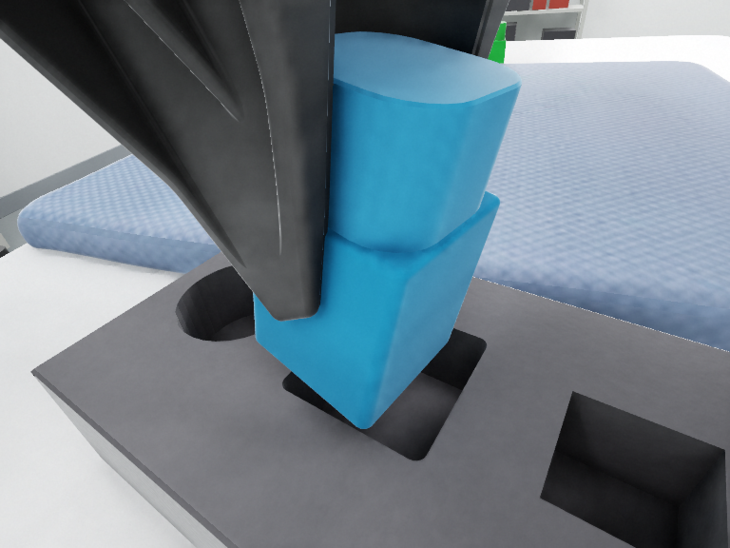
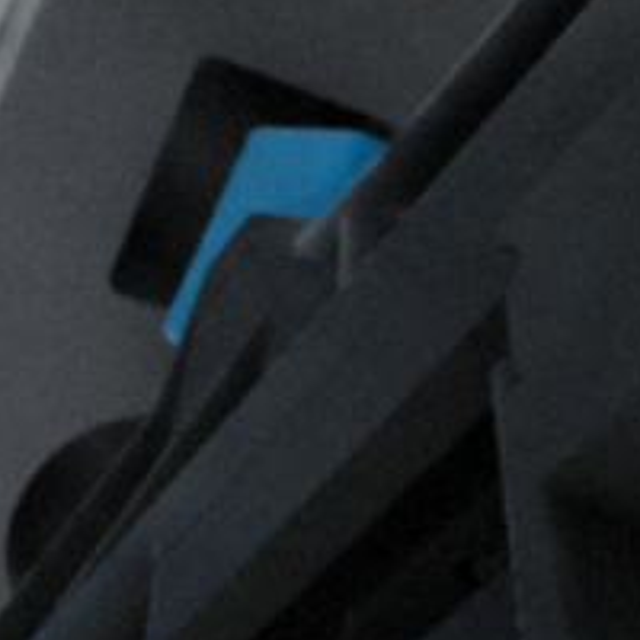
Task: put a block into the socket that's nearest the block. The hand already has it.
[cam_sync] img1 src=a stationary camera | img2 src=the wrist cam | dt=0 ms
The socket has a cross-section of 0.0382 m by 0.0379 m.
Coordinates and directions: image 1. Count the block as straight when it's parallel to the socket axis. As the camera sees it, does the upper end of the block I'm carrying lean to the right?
Yes

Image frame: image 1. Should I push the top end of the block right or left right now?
Left

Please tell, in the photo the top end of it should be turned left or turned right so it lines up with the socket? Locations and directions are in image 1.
left

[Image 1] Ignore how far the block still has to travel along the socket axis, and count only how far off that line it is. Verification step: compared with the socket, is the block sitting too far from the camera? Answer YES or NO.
NO

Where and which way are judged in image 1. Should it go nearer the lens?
No

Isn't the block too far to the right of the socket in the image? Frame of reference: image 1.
No

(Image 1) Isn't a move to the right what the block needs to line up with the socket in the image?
Yes

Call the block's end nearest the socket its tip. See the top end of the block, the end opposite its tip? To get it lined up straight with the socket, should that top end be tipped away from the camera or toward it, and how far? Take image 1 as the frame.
Away from the camera, 6 degrees.

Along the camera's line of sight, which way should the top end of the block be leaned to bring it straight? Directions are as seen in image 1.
Away from the camera

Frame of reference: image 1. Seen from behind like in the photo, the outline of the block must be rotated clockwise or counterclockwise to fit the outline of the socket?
counterclockwise

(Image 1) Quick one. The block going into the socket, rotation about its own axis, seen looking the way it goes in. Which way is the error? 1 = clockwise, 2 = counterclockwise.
1

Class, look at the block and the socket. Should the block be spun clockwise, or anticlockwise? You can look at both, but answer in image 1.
anticlockwise
